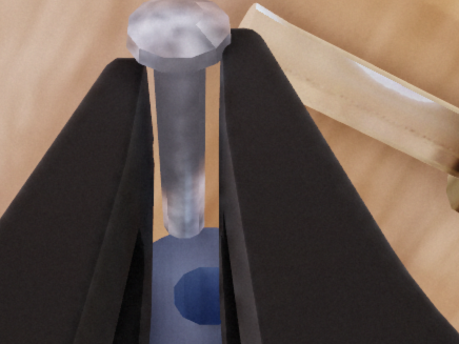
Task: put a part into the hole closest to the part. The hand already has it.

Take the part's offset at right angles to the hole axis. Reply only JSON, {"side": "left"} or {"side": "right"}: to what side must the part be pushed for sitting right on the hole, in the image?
{"side": "right"}
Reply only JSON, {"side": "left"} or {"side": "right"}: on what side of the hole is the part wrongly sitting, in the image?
{"side": "left"}
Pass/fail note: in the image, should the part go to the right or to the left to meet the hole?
To the right
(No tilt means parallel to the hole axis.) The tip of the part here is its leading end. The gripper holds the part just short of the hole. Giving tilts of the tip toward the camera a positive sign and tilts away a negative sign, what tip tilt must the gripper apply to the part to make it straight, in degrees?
+6.3°
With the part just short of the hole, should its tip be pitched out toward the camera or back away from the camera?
Out toward the camera
